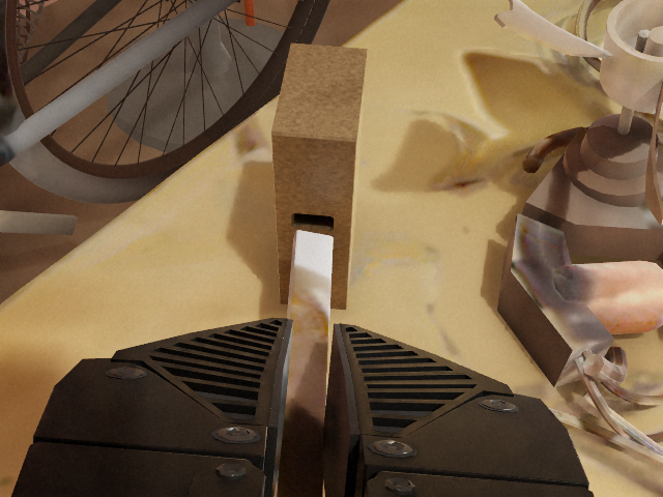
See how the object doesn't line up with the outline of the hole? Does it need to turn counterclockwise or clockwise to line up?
counterclockwise

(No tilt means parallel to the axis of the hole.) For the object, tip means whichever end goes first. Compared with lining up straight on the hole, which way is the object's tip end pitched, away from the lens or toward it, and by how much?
Toward the lens, 2°

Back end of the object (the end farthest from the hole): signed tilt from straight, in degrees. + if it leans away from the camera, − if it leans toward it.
2°

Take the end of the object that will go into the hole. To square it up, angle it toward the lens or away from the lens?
Away from the lens

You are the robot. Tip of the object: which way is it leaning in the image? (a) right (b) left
b

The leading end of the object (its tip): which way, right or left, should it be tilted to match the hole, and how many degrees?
Right, 4°

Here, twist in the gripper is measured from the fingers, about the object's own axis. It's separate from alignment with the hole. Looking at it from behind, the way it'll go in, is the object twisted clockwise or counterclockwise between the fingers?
clockwise

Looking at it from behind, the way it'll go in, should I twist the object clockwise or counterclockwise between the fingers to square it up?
counterclockwise

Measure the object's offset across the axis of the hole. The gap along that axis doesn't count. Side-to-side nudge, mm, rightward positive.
-1 mm

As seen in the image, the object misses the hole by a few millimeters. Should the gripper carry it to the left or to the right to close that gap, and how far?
To the left, 1 mm

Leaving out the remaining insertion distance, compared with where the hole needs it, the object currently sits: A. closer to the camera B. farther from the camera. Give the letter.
A

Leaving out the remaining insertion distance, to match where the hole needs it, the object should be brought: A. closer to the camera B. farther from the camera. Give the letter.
B
